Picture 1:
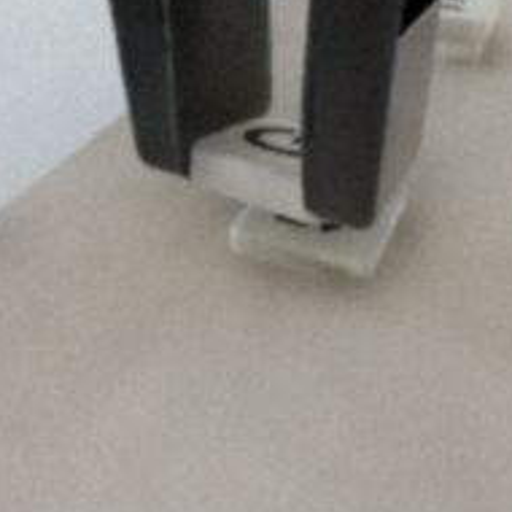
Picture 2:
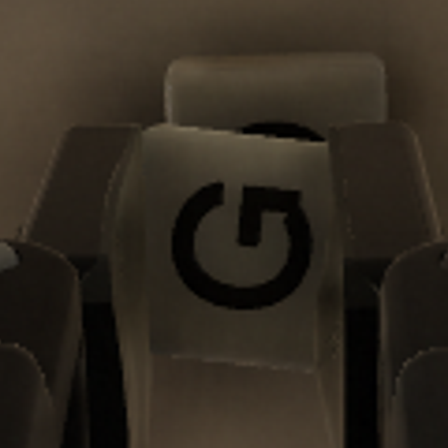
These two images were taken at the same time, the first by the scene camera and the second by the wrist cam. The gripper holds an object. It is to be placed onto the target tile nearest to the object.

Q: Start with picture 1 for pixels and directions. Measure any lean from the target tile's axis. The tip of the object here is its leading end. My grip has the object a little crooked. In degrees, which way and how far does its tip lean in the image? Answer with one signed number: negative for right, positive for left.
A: 9.5°

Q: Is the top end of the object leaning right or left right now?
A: Right

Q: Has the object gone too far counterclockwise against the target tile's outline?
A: No

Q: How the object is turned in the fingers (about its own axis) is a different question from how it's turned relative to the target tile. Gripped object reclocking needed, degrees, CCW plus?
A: +7.6°

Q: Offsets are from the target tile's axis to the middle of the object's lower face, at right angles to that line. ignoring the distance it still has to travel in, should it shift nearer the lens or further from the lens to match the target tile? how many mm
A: further from the lens, 3 mm

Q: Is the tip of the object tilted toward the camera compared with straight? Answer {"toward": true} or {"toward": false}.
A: {"toward": true}

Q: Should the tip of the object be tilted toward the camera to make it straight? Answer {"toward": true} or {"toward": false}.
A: {"toward": false}

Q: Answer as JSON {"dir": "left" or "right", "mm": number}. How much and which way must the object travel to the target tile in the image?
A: {"dir": "right", "mm": 5}

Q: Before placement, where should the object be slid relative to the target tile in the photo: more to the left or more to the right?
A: It should be slid more to the right.

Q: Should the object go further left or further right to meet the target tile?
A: right
